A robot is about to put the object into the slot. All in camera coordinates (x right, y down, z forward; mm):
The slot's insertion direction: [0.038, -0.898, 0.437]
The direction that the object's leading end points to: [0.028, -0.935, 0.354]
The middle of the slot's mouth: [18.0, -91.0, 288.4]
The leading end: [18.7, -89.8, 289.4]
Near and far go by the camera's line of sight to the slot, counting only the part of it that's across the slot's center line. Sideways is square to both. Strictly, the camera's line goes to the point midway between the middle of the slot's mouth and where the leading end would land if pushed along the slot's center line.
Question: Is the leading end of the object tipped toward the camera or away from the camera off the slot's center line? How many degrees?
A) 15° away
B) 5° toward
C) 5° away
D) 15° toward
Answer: B

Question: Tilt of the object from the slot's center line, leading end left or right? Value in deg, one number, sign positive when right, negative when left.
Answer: 0

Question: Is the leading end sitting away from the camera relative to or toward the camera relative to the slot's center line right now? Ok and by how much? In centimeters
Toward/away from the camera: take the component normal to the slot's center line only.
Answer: away, 0.15 cm

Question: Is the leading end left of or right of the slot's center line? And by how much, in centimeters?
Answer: right, 0.07 cm
